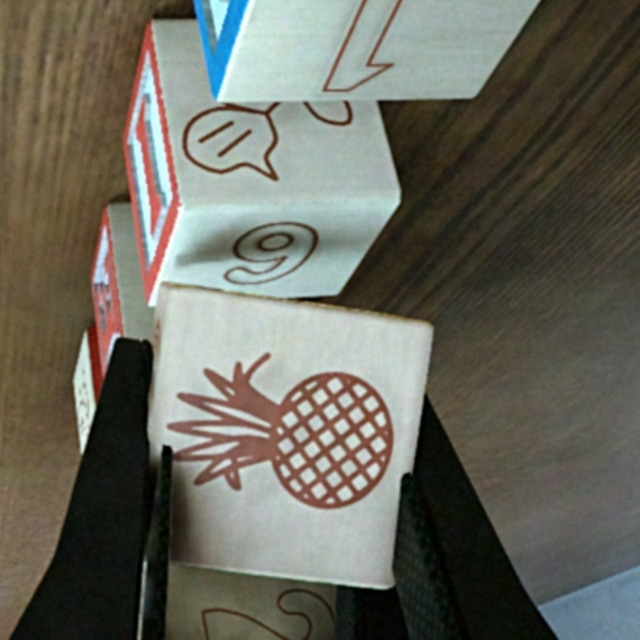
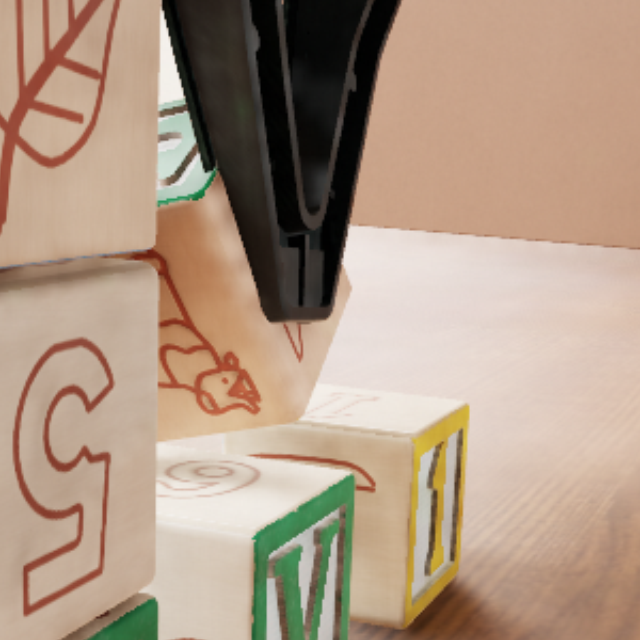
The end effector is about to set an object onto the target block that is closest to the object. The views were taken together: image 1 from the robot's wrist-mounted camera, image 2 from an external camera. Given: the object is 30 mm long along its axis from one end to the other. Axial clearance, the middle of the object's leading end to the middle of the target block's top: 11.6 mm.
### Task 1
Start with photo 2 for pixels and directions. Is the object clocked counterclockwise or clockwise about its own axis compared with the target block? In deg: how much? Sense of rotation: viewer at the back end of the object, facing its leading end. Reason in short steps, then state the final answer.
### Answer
Across its leading end, its midline runs from [120, 383] to [332, 349]
Matched to the target block, that would run from [124, 377] to [329, 356]
So it's rolled about 6° counterclockwise
Final answer: counterclockwise, 6 deg

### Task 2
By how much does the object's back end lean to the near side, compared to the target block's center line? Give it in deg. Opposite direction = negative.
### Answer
20

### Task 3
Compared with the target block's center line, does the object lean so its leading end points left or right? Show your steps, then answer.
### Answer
Leading end at [223, 367]
10 mm back along its center line: [192, 301]
If it were straight, that would be at [224, 288]
The difference has a component of 32.2 px left
At about 8.22 px/mm, that's 32.2 / 8.22 = 3.9 mm
Its back end leans asin(3.9 / 10) = 23° that way, so its leading end points right
Final answer: right

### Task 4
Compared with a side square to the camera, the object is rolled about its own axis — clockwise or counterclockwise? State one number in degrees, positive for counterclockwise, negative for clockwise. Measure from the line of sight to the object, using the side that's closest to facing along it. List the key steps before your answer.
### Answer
Across its leading end, its midline runs from [120, 383] to [332, 349]
Square to the camera, that would run from [113, 417] to [330, 318]
So it's rolled about 30° clockwise
Final answer: -30

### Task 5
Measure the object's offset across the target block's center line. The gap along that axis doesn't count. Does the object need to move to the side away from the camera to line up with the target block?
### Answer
No

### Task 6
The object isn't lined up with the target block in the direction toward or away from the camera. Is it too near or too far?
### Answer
Too far

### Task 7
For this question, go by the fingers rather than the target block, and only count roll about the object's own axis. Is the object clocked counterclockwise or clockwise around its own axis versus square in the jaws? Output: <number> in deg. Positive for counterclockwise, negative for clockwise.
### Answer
3

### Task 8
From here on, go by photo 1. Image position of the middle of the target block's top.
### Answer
[268, 258]

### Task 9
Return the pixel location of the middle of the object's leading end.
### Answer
[285, 299]

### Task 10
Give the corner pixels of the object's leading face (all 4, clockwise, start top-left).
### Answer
[159, 279], [374, 312], [439, 323], [171, 283]

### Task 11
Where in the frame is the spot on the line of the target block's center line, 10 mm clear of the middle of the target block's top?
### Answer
[281, 325]

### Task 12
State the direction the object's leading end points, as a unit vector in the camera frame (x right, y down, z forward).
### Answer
[0.15, -0.99, 0.02]

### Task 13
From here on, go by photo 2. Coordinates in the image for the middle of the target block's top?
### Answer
[196, 480]

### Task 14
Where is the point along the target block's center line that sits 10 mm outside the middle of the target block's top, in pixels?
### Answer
[198, 398]

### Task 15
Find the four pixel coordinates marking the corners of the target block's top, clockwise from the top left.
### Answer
[13, 493], [149, 439], [359, 469], [257, 532]

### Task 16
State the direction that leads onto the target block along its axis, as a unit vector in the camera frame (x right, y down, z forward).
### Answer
[-0.05, 0.97, 0.22]

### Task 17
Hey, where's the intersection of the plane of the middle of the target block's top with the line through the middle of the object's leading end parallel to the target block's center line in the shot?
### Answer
[221, 456]

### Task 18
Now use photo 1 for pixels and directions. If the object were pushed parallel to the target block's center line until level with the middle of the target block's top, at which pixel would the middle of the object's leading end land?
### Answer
[268, 216]
